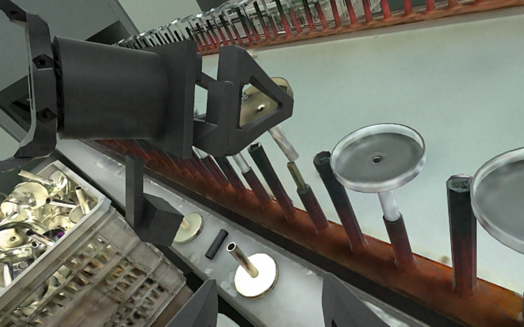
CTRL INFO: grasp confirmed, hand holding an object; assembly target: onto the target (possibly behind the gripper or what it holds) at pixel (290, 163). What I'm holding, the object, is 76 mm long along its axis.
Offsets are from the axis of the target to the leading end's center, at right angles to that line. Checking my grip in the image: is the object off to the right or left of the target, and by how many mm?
Right, 6.1 mm

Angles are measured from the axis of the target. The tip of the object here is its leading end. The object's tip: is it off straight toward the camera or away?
Away, by 4°.

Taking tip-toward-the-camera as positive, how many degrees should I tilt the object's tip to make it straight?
4 degrees

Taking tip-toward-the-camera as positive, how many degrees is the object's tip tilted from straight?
-4 degrees

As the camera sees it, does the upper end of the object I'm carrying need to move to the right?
Yes

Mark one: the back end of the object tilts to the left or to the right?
left

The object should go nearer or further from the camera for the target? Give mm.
Nearer, 4.0 mm.
